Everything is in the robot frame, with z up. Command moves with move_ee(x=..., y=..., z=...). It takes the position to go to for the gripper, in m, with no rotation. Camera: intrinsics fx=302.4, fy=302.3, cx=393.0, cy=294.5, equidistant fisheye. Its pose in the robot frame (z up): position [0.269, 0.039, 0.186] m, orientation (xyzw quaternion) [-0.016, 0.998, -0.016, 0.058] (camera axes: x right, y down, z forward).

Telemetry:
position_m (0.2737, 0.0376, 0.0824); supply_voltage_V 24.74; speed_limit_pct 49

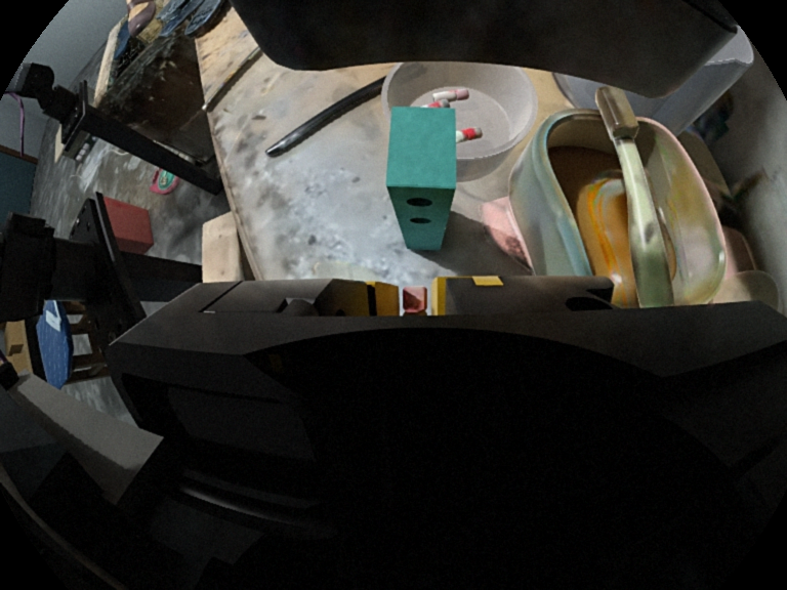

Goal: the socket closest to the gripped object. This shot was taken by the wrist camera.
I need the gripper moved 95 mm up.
move_ee(x=0.2737, y=0.0376, z=0.1774)
